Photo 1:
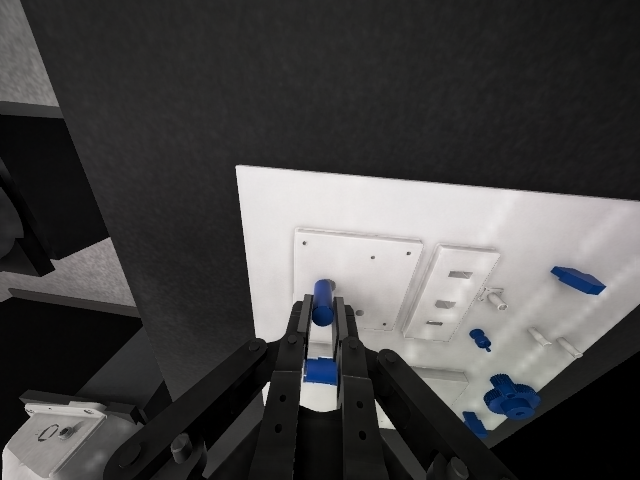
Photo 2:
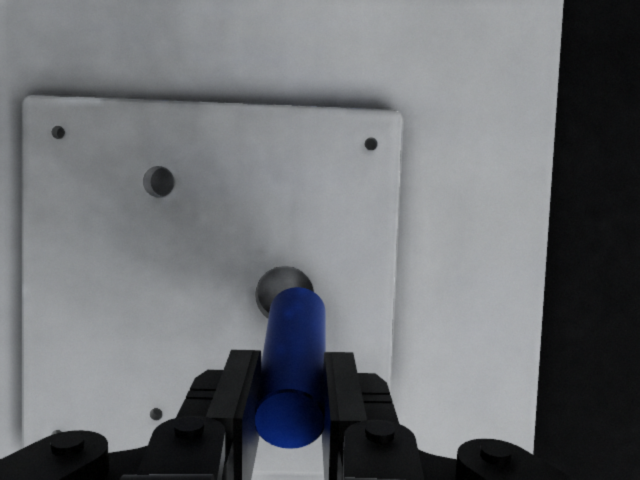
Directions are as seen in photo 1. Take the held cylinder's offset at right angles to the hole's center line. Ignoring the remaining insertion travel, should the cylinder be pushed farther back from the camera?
Yes.
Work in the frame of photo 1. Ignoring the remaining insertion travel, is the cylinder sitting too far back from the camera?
No.
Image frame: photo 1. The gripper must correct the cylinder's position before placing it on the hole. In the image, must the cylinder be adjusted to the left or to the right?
To the right
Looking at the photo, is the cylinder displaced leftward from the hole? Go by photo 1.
Yes
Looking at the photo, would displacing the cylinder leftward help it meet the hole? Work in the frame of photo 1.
No
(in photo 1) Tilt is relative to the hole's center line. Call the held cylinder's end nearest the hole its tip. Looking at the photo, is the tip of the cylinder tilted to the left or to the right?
To the left.
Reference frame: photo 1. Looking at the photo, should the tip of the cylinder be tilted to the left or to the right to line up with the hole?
To the right.
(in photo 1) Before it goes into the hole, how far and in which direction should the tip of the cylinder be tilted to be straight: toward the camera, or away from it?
18° toward the camera
